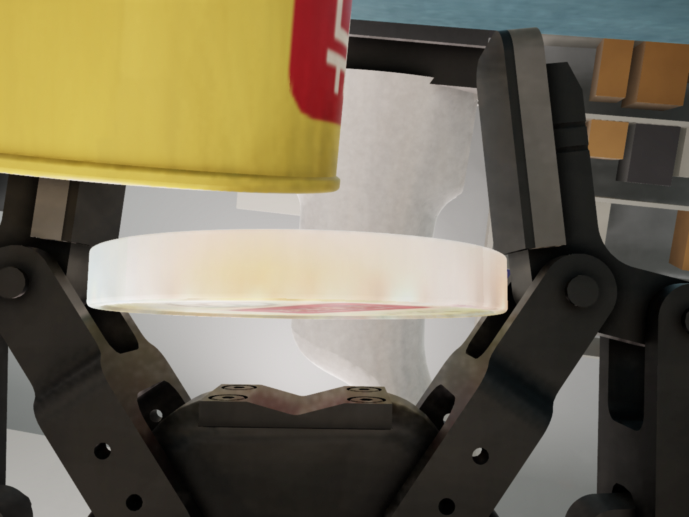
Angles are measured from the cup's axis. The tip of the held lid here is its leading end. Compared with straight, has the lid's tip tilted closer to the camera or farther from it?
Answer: Farther from the camera.
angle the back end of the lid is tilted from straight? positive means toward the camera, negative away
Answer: +17°
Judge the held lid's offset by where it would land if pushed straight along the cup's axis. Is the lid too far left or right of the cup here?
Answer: right
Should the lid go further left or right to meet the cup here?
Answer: left
